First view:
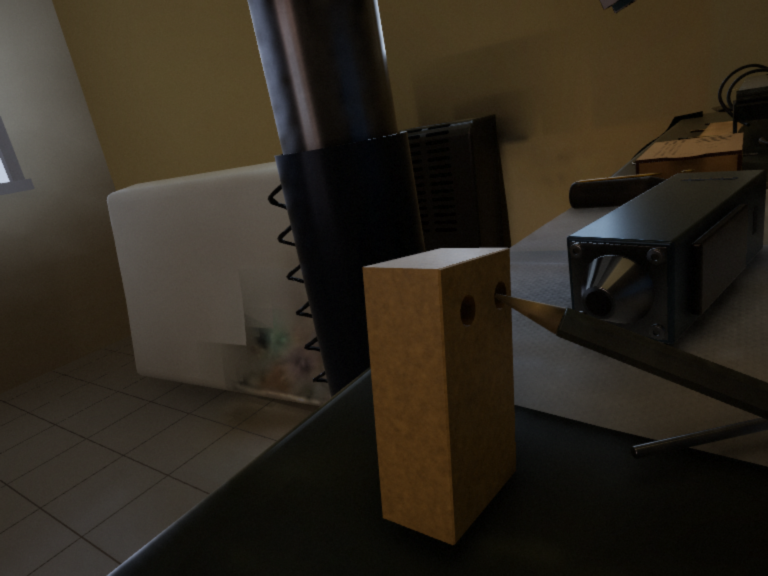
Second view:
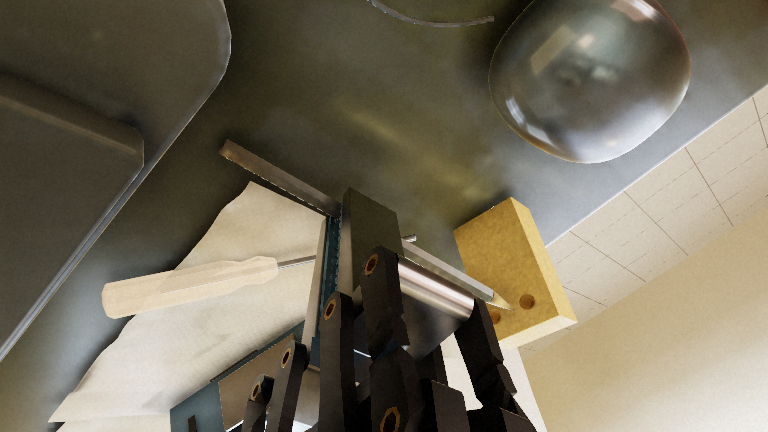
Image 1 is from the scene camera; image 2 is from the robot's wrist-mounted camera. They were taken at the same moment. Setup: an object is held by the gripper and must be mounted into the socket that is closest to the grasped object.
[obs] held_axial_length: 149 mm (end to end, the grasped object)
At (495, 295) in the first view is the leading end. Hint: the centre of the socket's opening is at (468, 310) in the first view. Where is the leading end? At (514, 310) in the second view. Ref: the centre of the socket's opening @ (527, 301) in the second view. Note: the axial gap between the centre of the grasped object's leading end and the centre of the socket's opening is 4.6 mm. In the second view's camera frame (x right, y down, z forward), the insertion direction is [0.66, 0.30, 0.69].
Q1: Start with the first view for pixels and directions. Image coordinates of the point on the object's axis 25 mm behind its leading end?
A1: (599, 335)
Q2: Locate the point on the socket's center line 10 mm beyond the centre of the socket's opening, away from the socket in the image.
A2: (507, 313)
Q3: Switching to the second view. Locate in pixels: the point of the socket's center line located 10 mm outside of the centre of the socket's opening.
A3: (517, 297)
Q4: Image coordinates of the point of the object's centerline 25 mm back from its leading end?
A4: (474, 288)
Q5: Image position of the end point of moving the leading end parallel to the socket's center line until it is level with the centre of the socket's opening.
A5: (518, 311)
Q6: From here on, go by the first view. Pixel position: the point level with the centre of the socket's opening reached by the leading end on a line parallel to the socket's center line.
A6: (478, 294)
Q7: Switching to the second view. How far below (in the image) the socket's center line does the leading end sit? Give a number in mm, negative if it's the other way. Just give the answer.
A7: 6
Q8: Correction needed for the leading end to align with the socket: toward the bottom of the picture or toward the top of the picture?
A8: Up
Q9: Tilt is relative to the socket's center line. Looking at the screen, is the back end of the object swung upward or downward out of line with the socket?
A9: upward
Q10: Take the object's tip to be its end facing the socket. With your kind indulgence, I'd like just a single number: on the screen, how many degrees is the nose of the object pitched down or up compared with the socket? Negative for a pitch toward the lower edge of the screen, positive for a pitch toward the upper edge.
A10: -8°
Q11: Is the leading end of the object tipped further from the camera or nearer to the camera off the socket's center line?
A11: Nearer
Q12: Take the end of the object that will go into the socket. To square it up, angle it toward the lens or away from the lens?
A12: Away from the lens
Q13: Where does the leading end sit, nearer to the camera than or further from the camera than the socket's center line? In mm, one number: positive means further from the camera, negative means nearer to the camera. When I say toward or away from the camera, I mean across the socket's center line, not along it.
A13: 2
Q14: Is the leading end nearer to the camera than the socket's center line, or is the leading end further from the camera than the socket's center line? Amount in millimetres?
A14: 2 mm further
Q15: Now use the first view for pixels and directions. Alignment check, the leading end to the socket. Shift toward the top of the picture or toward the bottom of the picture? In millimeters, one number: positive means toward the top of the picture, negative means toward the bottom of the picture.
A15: -4
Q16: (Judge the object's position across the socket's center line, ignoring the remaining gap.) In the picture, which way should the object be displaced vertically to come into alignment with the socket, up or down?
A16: Down
